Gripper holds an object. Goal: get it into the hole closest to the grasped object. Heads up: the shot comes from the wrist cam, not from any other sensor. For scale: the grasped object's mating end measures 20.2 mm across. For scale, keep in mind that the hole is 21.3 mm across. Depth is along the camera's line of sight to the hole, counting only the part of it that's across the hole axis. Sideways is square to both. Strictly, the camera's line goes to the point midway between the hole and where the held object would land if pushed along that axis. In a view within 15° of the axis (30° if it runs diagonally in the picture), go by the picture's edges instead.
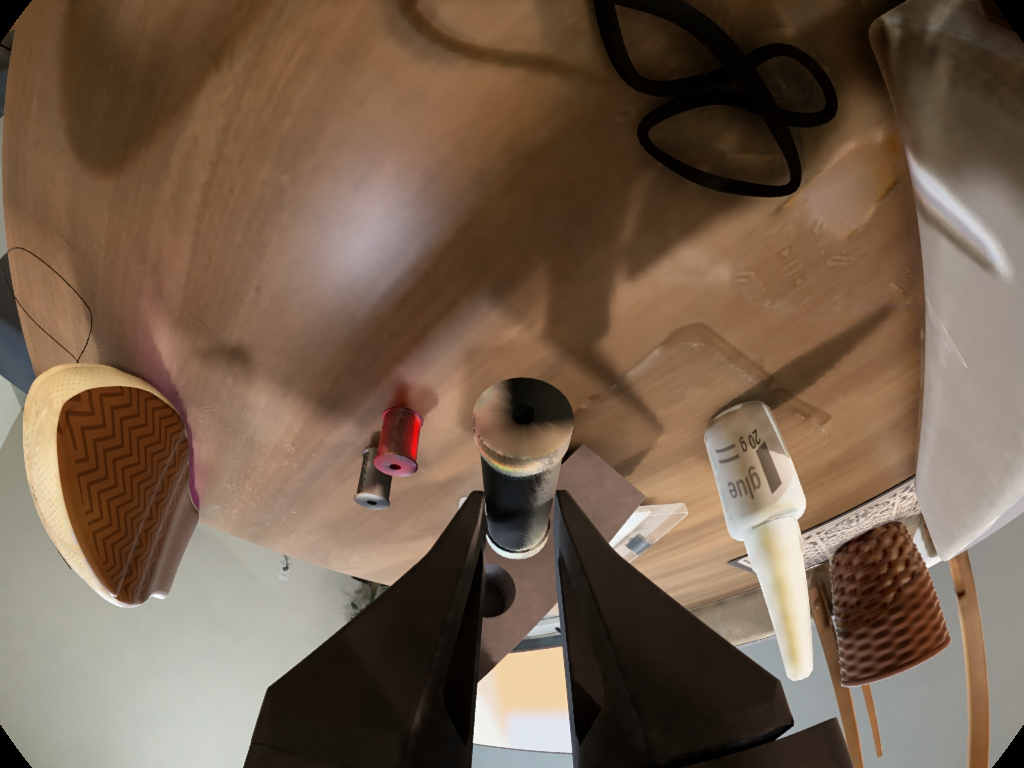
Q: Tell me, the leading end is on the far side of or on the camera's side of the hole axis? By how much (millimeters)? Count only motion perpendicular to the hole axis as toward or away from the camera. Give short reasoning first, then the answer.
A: Leading end at (517, 530), hole at (487, 590)
Gap along the axis ≈ 28.9 mm
Pushed straight in, it lands at (503, 556)
Its miss has a component of 37.5 px away from the camera
Scale that way ≈ 2.5 px/mm
Offset = 37.5 / 2.5 = 15.0 mm
Final answer: 15.0 mm to the far side
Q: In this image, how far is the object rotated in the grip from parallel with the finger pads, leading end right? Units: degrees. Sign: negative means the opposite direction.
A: -1
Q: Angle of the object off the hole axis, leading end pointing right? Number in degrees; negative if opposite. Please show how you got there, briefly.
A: Leading end at (517, 530)
50 mm back along its center line: (521, 446)
If it were straight, that would be at (557, 451)
The difference has a component of 34.2 px left
At about 4.5 px/mm, that's 34.2 / 4.5 = 7.6 mm
Its back end leans asin(7.6 / 50) = 9° that way, so its leading end points right
Final answer: 9
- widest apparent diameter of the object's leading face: 63 px
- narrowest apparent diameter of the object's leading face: 57 px
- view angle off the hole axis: 14°
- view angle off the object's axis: 22°
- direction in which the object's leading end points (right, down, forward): [-0.01, 0.66, 0.75]
